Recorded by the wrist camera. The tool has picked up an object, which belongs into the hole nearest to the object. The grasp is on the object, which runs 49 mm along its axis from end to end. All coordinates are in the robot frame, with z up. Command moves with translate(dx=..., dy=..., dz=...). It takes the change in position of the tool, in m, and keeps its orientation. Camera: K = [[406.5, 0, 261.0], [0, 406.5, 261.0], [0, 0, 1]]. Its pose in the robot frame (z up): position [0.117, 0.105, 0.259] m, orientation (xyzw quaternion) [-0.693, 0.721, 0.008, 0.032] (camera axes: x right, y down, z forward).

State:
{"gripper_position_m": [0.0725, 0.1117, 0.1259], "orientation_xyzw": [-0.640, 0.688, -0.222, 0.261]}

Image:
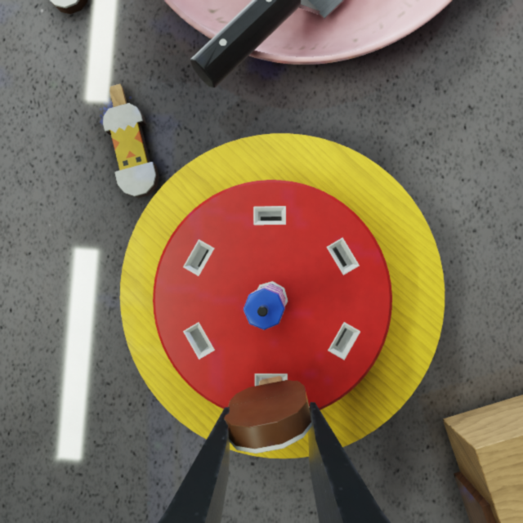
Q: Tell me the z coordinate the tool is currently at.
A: 0.1259
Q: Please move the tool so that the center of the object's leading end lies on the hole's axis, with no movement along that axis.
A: translate(dx=-0.0045, dy=0.0007, dz=0.0000)
